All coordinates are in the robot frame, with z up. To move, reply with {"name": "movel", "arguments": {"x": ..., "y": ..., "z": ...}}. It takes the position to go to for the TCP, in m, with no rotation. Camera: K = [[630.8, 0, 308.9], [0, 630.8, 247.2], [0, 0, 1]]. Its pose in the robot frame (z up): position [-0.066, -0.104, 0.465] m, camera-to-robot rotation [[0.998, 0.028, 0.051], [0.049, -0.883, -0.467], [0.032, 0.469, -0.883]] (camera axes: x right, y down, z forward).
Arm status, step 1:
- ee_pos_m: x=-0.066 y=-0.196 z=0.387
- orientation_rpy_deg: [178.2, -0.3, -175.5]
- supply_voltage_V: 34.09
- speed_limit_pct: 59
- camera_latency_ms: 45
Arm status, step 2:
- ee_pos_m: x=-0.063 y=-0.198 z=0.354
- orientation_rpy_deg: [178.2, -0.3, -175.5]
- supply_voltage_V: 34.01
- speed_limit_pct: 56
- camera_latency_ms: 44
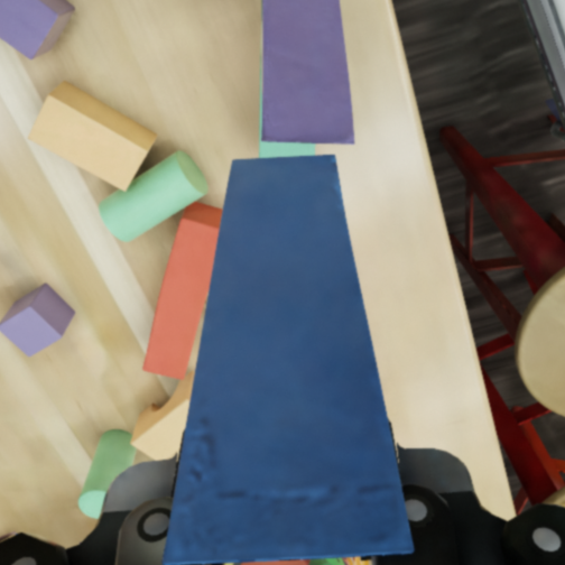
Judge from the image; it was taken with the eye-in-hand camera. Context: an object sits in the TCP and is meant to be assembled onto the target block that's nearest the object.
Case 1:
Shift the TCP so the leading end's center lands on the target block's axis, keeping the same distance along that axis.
{"name": "movel", "arguments": {"x": -0.062, "y": -0.206, "z": 0.354}}
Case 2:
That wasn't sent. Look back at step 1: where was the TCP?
x=-0.066 y=-0.196 z=0.387
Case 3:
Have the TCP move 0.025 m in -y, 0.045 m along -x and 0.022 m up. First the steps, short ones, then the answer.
Now at x=-0.063 y=-0.198 z=0.354
Move by x=-0.045 y=-0.025 z=0.022
x: -0.063 - 0.045 = -0.108
y: -0.198 - 0.025 = -0.223
z: 0.354 + 0.022 = 0.376
So: {"name": "movel", "arguments": {"x": -0.108, "y": -0.223, "z": 0.376}}
